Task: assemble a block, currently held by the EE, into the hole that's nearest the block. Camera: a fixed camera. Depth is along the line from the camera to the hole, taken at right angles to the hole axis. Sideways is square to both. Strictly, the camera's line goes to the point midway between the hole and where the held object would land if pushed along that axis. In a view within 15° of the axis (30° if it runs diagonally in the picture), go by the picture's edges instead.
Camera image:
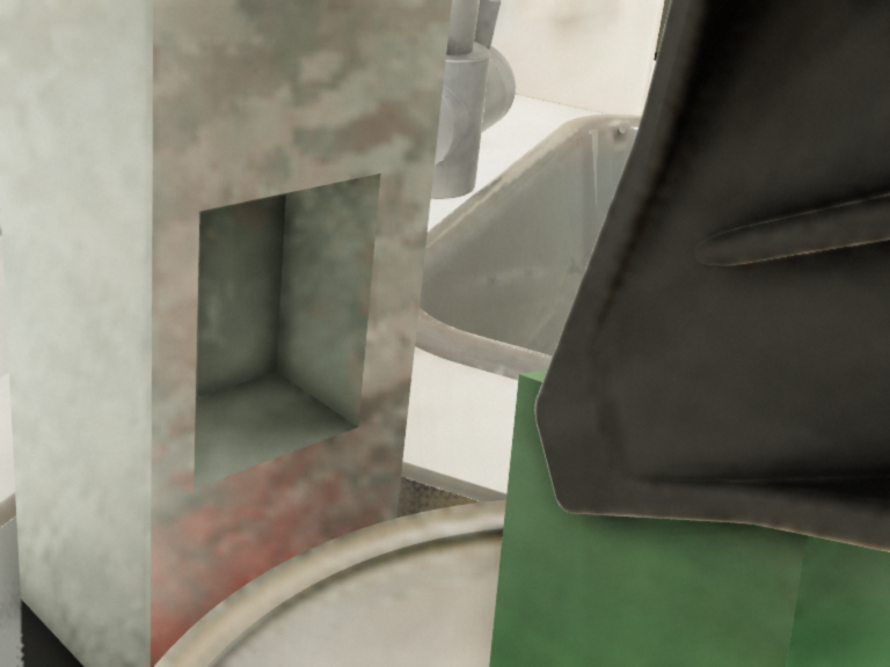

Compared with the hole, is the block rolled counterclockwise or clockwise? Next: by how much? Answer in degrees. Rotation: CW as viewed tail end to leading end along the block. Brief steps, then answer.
Across its leading end, its midline runs from (562, 663) to (598, 359)
Matched to the hole, that would run from (576, 656) to (582, 363)
So it's rolled about 8° clockwise
Answer: Clockwise, 8°

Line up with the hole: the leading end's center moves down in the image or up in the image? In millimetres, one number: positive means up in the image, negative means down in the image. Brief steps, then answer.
Leading end at (579, 516), hole at (287, 330)
Gap along the axis ≈ 57.1 mm
Pushed straight in, it lands at (288, 329)
Its miss has a component of 1.5 px up in the image
Scale that way ≈ 6.83 px/mm
Offset = 1.5 / 6.83 = 0.2 mm
Answer: -0.2

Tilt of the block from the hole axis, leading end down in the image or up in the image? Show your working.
Leading end at (579, 516)
30 mm back along its center line: (798, 611)
If it were straight, that would be at (793, 652)
The difference has a component of 37.0 px up in the image
At about 9.62 px/mm, that's 37.0 / 9.62 = 3.8 mm
Its tail end leans asin(3.8 / 30) = 7° that way, so its leading end points down in the image
Answer: Down

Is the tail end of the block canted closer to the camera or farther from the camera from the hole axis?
Closer

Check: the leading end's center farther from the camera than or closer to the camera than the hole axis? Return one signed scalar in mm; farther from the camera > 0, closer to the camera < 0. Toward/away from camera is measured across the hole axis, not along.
+0.1
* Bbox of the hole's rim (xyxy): [193, 173, 380, 488]
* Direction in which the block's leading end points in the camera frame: [-0.68, -0.23, 0.70]
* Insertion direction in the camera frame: [-0.68, -0.39, 0.62]
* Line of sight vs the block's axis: 54°
